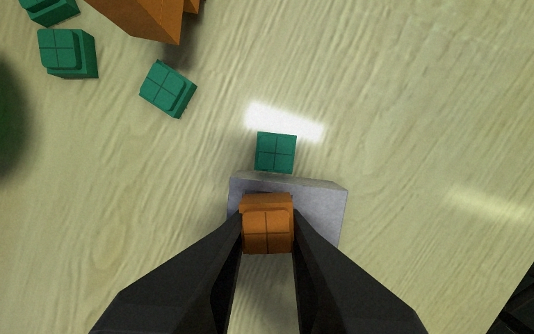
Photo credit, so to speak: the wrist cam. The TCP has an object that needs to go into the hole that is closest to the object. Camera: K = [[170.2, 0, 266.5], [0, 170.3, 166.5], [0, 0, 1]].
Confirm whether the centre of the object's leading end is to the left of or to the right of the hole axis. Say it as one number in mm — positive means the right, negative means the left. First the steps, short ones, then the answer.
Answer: Leading end at (267, 214), hole at (264, 215)
Gap along the axis ≈ 1.7 mm
Pushed straight in, it lands at (267, 213)
Its miss has a component of 3.0 px to the right
Scale that way ≈ 1.4 px/mm
Offset = 3.0 / 1.4 = 2.1 mm
=> 2.1
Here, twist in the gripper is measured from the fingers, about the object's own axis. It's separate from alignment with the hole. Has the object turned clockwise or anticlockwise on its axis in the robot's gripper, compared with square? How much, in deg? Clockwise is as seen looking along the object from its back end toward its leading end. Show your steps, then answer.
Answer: Across its leading end, its midline runs from (245, 215) to (290, 213)
Square in the fingers, that would run from (245, 213) to (290, 215)
So it's rolled about 5° anticlockwise
=> 5° anticlockwise
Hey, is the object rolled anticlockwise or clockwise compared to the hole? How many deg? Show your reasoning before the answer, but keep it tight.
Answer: Across its leading end, its midline runs from (245, 215) to (290, 213)
Matched to the hole, that would run from (245, 212) to (290, 217)
So it's rolled about 10° anticlockwise
=> 10° anticlockwise
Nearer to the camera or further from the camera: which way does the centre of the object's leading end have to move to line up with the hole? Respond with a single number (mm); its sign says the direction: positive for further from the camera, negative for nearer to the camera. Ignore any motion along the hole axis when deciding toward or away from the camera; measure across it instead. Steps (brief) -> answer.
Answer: Leading end at (267, 214), hole at (264, 215)
Gap along the axis ≈ 1.7 mm
Pushed straight in, it lands at (267, 213)
Its miss has a component of 2.2 px nearer to the camera
Scale that way ≈ 1.33 px/mm
Offset = 2.2 / 1.33 = 1.7 mm
=> 1.7
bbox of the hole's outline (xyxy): [237, 188, 292, 241]
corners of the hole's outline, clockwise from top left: (242, 188), (292, 194), (286, 241), (237, 235)
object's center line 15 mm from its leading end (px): (267, 225)
